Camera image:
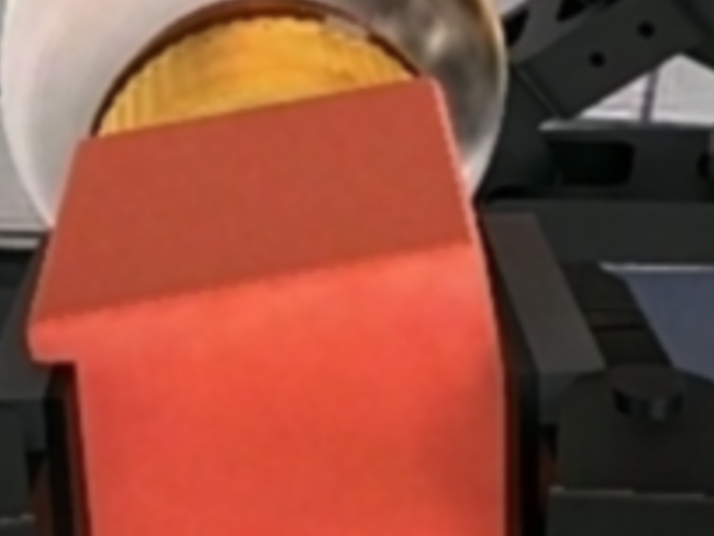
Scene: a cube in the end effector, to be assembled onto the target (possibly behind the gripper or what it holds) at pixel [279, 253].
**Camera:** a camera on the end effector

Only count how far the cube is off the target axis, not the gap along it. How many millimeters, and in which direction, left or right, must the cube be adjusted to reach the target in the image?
1 mm, left

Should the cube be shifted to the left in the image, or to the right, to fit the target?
It should be shifted to the left.

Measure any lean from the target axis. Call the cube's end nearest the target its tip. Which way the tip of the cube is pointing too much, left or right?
It points too much to the right.
